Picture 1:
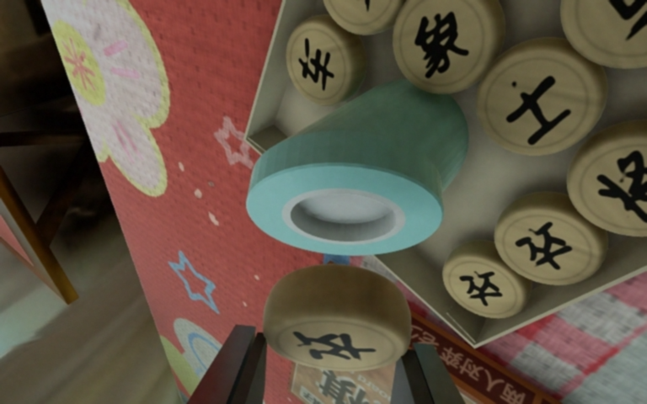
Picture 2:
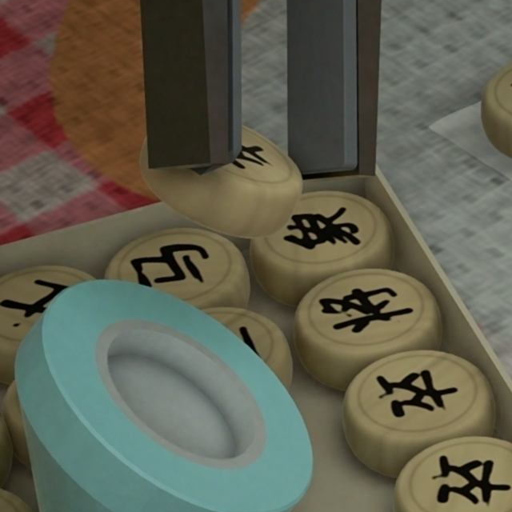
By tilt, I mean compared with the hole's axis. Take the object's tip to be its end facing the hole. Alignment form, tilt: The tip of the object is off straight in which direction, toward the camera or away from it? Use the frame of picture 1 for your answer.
The tip is off straight by 13° away from the camera.
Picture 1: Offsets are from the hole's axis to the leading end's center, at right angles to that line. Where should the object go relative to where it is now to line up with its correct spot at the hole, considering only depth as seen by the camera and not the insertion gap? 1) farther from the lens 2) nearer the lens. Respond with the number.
1
